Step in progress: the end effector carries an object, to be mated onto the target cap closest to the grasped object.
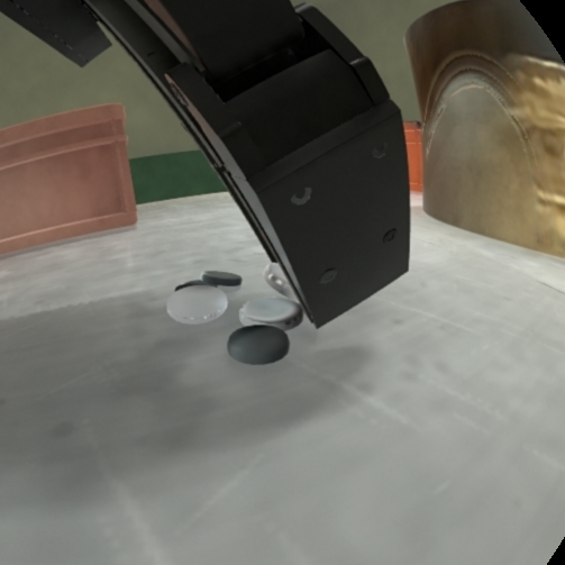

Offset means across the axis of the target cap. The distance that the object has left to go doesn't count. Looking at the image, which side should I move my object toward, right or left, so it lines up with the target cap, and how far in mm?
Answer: Left, 7.2 mm

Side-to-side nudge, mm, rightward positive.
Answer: -7.2 mm

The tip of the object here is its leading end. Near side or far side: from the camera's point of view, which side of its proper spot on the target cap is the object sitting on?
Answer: Near side

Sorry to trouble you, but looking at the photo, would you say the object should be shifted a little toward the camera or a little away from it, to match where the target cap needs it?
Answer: away

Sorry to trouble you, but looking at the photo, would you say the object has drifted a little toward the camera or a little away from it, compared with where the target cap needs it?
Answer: toward

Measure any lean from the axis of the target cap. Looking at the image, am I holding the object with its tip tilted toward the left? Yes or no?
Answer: Yes
